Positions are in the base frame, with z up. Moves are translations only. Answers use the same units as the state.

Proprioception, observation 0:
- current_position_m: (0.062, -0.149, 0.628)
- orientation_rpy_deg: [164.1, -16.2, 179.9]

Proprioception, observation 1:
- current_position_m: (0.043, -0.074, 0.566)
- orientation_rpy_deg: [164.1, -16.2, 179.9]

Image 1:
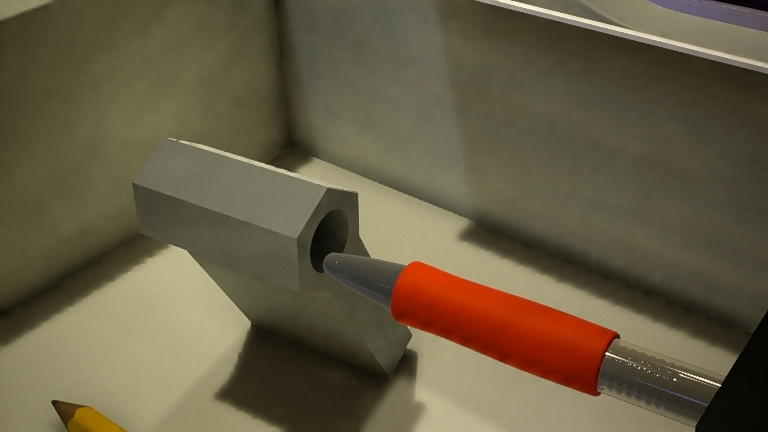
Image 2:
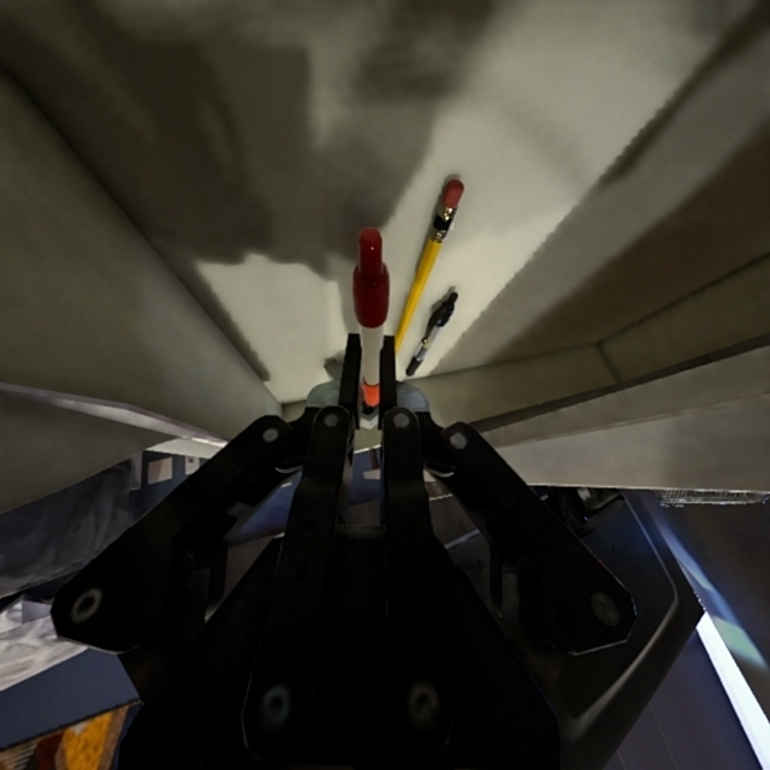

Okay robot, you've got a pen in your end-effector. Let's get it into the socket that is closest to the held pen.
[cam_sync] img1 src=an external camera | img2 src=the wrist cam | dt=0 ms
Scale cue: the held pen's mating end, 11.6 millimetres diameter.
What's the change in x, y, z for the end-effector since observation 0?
(-0.019, 0.075, -0.062)
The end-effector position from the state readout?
(0.043, -0.074, 0.566)
